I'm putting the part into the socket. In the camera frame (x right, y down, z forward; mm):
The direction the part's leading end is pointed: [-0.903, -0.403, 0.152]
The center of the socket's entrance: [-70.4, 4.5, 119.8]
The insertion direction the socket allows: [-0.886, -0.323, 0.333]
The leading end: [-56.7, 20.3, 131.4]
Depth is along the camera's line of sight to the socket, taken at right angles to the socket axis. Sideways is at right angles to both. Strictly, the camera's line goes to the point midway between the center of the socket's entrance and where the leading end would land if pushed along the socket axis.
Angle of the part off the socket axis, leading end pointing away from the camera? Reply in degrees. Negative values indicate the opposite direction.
-11.4
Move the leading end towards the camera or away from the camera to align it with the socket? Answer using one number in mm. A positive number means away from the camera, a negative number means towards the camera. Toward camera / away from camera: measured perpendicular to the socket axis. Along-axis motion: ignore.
-19.4
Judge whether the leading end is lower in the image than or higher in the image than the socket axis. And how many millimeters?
Lower, 4.3 mm
